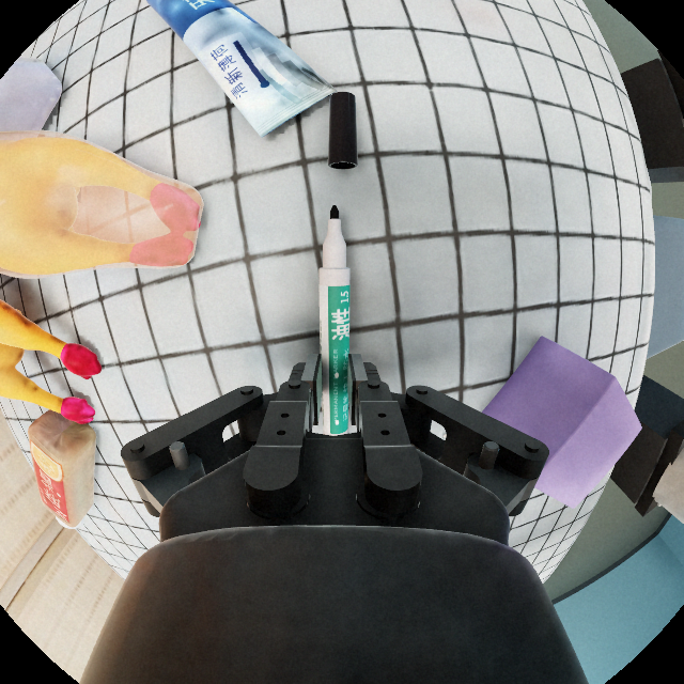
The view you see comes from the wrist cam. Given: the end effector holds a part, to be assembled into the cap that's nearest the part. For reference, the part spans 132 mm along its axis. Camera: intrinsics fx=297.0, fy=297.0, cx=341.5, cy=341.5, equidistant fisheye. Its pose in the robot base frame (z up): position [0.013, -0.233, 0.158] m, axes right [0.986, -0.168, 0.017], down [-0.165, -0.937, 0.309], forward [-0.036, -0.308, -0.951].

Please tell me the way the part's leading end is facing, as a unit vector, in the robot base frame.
[0.17, 0.99, -0.02]

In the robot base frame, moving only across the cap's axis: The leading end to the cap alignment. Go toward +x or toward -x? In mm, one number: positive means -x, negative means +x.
-4

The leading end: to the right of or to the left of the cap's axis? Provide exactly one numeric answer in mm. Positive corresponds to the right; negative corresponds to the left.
-4

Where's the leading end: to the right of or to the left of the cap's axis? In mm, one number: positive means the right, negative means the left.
-4

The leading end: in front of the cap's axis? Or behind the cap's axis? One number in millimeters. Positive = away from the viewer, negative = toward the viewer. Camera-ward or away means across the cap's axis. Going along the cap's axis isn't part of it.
-3

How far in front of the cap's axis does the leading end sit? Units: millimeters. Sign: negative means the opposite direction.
3

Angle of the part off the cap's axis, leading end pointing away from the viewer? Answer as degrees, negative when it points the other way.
1.0

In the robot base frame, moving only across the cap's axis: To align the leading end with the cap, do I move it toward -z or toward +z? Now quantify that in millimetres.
-z, 3 mm

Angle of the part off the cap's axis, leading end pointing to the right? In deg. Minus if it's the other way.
0.3

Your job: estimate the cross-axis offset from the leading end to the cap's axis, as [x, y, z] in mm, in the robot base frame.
[4.2, -0.7, -2.6]

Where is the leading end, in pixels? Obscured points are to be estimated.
[334, 205]

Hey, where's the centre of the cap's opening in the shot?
[343, 165]

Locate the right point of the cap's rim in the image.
[355, 165]

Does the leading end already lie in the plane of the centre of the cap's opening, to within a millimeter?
No

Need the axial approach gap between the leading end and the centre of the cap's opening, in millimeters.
21 mm

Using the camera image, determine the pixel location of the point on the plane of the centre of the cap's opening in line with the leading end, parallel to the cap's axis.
[334, 164]

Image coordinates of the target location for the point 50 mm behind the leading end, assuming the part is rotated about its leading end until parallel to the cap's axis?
[335, 304]
